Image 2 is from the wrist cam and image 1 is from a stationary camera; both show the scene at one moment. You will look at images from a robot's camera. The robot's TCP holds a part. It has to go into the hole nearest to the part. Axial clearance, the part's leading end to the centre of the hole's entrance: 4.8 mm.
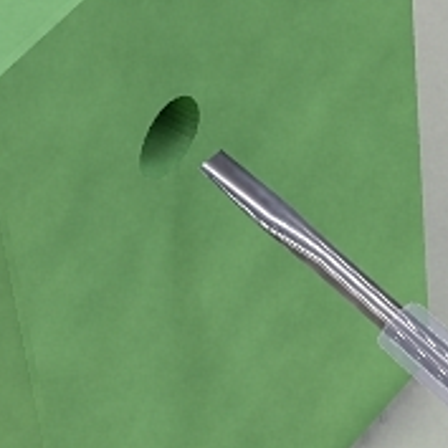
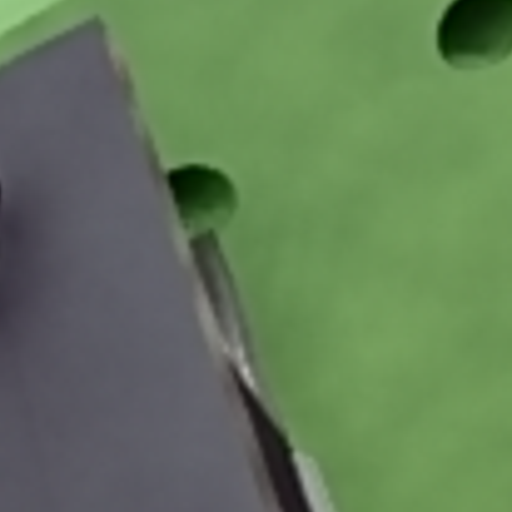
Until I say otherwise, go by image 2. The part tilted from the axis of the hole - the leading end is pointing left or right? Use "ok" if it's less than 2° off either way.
ok
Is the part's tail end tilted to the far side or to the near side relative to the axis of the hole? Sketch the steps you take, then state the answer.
If it were straight, the part would be seen about 31° from end-on
It's seen about 53° from end-on
Its tail end leans 53 - 31 = 22° to the far side, so its leading end points to the near side
Final answer: Far side
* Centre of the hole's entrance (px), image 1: [169, 138]
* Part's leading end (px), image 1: [210, 158]
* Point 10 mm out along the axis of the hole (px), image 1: [257, 179]
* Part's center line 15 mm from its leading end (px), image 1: [332, 265]
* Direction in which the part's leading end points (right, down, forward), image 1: [-0.74, -0.65, 0.17]
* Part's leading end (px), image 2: [196, 237]
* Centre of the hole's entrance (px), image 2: [187, 209]
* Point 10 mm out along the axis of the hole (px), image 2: [208, 269]
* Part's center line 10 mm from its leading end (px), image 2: [230, 334]
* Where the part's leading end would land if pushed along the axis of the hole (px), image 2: [186, 210]
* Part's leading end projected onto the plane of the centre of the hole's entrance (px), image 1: [168, 139]
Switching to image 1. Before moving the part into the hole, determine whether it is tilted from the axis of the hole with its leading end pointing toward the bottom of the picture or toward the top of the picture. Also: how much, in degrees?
16° up
